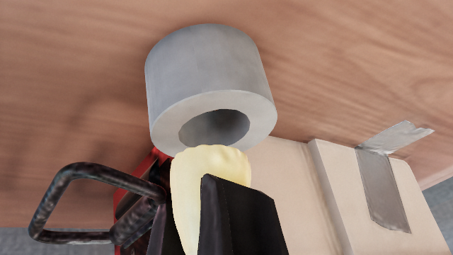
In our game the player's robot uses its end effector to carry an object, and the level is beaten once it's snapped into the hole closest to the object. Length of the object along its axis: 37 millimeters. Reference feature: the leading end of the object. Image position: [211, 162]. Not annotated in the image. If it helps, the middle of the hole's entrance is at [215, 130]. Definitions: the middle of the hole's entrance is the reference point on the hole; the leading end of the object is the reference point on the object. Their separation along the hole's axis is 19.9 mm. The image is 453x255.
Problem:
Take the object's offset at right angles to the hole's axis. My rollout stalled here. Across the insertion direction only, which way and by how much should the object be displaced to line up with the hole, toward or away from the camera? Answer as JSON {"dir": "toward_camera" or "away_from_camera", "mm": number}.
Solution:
{"dir": "away_from_camera", "mm": 10}
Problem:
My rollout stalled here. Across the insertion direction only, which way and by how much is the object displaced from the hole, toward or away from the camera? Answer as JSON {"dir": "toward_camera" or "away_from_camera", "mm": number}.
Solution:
{"dir": "toward_camera", "mm": 10}
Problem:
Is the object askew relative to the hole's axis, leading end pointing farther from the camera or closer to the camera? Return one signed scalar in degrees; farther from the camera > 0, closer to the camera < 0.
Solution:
2
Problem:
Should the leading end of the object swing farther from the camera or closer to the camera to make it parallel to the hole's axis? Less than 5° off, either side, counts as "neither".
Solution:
neither
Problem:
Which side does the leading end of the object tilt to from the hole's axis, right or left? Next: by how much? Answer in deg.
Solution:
Right, 11°
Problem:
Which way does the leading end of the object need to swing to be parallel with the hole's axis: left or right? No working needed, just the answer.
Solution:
Left
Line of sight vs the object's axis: 63°
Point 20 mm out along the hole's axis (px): [223, 171]
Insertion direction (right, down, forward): [-0.18, -0.84, 0.52]
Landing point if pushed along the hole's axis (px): [204, 120]
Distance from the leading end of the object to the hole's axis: 10 mm
